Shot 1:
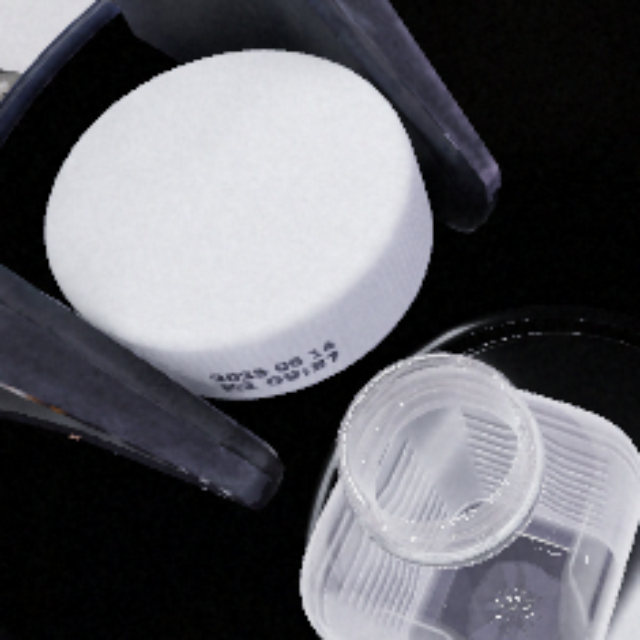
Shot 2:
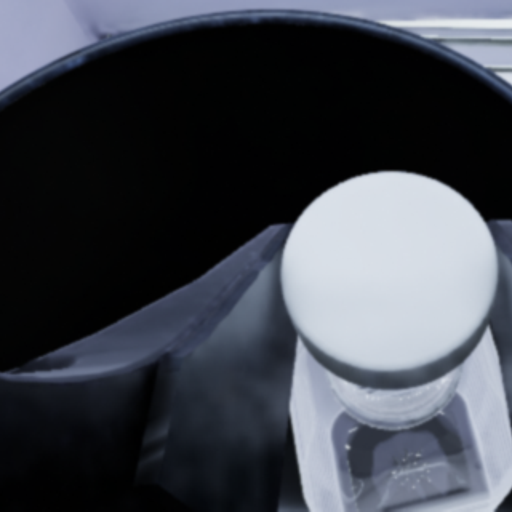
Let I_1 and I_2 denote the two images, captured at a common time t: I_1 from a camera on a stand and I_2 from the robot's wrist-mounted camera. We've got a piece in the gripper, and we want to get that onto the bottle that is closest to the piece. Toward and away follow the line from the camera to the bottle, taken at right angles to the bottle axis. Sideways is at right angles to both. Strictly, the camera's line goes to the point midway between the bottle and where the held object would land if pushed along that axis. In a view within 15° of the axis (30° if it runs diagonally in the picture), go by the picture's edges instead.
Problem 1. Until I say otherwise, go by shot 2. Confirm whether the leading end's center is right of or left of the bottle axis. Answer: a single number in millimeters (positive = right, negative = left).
1.7
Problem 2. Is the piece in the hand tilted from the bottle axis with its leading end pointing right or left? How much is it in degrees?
0°
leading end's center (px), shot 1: (268, 246)
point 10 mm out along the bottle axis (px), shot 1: (422, 416)
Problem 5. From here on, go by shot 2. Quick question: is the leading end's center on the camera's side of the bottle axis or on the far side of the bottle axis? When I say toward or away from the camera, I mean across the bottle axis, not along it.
camera's side
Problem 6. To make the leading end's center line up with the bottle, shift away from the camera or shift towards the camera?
away
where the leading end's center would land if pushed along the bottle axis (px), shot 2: (402, 373)
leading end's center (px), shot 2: (391, 289)
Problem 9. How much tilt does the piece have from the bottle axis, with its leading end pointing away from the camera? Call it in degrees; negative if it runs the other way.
0
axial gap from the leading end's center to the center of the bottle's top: 60.0 mm
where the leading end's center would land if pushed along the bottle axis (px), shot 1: (380, 423)
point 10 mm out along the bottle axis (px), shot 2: (389, 327)
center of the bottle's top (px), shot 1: (432, 436)
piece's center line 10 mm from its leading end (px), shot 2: (389, 268)
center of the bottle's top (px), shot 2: (391, 339)
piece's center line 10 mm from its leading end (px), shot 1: (235, 195)
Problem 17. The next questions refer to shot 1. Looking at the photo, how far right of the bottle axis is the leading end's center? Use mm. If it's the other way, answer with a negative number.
-7.1
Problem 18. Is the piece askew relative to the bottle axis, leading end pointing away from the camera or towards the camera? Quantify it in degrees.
0°
